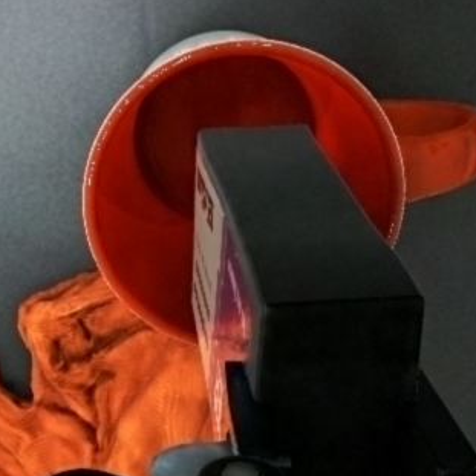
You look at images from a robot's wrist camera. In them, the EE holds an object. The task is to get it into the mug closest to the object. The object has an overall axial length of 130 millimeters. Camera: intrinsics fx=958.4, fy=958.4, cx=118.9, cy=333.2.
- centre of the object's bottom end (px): (246, 219)
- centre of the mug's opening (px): (242, 206)
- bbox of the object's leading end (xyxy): [189, 122, 307, 308]
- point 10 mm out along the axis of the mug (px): (245, 216)
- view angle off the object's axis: 18°
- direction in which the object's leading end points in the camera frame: [0.01, -0.40, 0.92]
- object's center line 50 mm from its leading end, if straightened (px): (262, 279)
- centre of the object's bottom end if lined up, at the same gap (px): (242, 207)
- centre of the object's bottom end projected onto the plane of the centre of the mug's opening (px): (246, 218)

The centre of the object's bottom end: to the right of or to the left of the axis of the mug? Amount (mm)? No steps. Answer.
right, 0.1 mm

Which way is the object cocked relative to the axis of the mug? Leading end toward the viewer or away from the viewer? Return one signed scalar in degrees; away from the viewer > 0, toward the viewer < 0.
-1

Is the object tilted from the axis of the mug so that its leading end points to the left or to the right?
left

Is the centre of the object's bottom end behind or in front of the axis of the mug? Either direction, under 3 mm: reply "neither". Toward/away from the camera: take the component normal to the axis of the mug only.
behind

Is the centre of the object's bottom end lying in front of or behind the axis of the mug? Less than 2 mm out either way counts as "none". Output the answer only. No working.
behind
